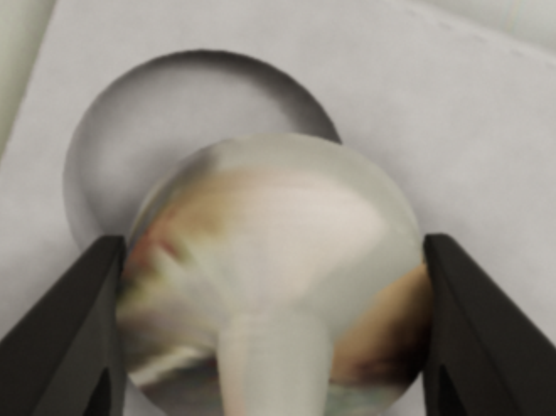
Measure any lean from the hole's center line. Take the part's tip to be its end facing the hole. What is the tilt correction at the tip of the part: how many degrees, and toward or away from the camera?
14° away from the camera
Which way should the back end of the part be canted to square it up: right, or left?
It should be canted left.
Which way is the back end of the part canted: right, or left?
It's canted right.
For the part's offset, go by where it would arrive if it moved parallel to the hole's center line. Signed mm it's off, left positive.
-10.0 mm
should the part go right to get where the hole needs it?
no
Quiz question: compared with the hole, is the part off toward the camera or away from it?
Away from it
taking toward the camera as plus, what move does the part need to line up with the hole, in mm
+4.9 mm
